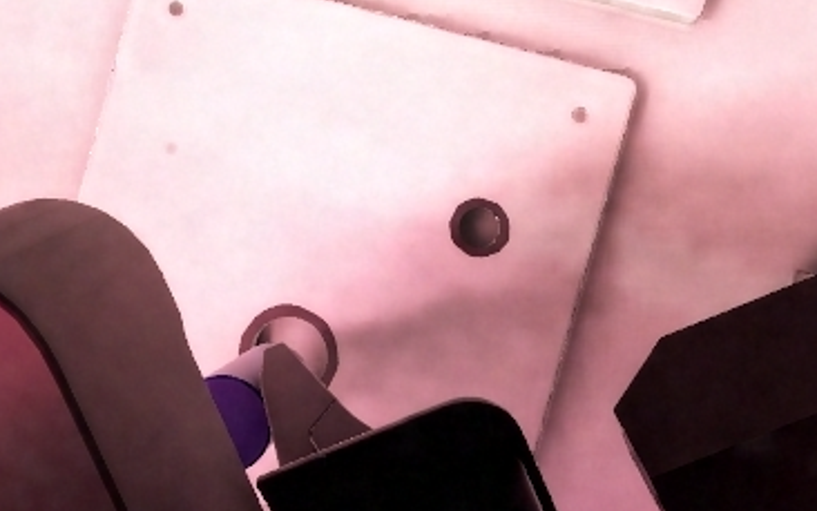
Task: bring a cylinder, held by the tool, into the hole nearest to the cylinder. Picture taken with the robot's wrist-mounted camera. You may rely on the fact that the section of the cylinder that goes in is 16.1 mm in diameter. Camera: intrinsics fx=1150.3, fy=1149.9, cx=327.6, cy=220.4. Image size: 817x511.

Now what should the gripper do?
Shift the cylinder 0.9 mm to the right and 3.4 mm toward the top of the picture. Then guide it straight in.
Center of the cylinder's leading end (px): [272, 382]
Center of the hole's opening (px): [288, 356]
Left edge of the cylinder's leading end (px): [233, 381]
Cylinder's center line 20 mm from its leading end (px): [254, 397]
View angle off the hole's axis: 10.1°
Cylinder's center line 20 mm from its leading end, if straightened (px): [256, 397]
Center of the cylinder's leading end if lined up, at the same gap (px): [276, 365]
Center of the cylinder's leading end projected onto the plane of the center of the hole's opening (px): [284, 371]
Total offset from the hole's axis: 3.5 mm
